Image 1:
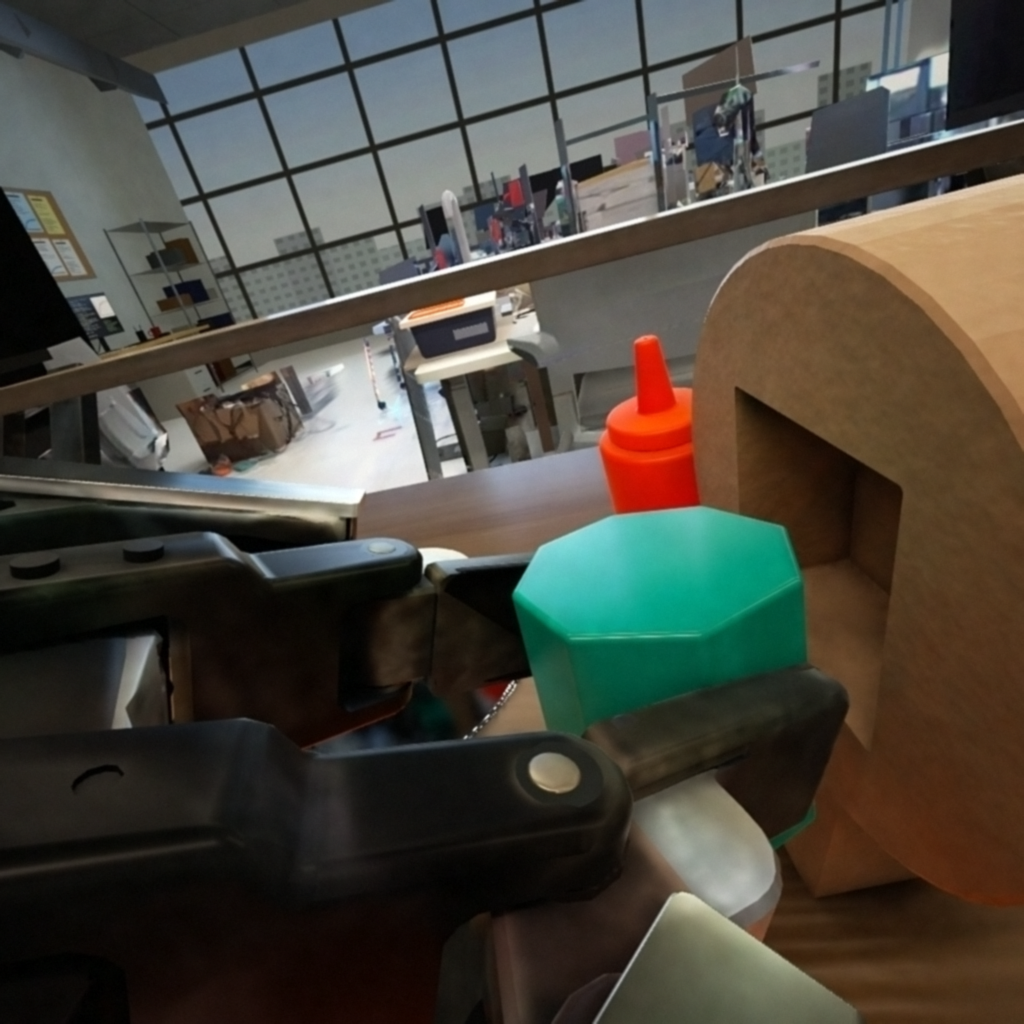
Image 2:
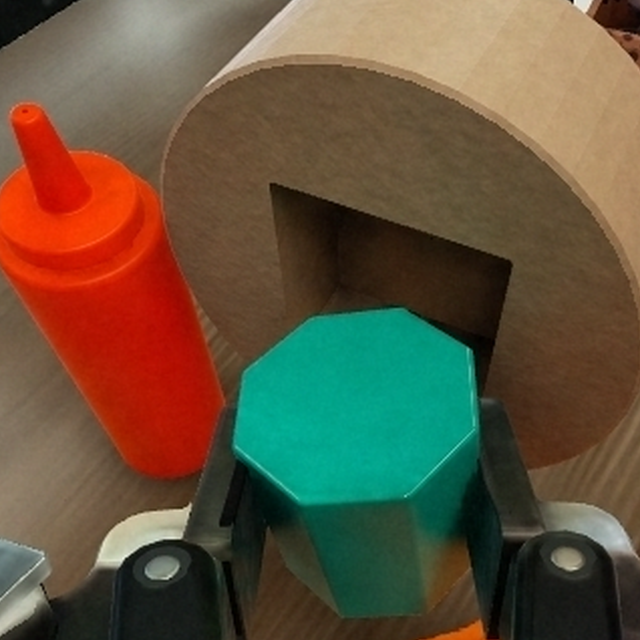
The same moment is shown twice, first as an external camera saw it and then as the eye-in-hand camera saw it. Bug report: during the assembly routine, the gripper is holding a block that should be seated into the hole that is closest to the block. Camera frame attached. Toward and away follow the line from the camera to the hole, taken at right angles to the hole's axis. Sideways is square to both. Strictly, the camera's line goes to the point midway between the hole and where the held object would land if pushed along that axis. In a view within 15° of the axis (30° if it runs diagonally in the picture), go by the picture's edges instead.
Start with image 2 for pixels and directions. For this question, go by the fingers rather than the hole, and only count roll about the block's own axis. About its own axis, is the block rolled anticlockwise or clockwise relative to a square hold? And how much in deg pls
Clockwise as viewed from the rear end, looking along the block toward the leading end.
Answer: 7° anticlockwise

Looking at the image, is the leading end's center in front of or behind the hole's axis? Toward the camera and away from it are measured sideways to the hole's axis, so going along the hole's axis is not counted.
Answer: Behind

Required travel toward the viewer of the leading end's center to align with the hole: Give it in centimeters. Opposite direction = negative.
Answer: 1.0

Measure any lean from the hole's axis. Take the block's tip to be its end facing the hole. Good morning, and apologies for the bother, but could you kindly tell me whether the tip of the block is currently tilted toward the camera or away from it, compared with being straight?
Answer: Away

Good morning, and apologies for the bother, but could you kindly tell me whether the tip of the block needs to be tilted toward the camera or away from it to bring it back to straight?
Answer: Toward

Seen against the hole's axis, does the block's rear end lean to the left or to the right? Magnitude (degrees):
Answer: 23° right

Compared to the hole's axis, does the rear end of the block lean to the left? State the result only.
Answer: No

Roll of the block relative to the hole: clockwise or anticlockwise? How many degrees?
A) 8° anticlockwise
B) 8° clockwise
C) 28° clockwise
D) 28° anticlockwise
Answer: A

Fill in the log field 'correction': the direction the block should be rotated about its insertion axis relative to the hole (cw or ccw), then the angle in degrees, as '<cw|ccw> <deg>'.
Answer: cw 8
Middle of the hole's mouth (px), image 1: (796, 552)
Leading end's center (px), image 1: (751, 621)
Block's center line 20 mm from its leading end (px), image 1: (662, 677)
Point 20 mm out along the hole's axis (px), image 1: (672, 581)
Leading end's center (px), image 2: (370, 388)
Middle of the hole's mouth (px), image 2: (384, 317)
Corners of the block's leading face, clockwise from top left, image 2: (302, 315), (410, 304), (425, 446), (339, 454)
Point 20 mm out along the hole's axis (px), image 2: (335, 397)
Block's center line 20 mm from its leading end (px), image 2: (373, 475)
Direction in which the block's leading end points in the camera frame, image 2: [-0.04, -0.81, 0.58]
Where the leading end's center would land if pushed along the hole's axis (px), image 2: (388, 358)
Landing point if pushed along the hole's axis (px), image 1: (798, 611)
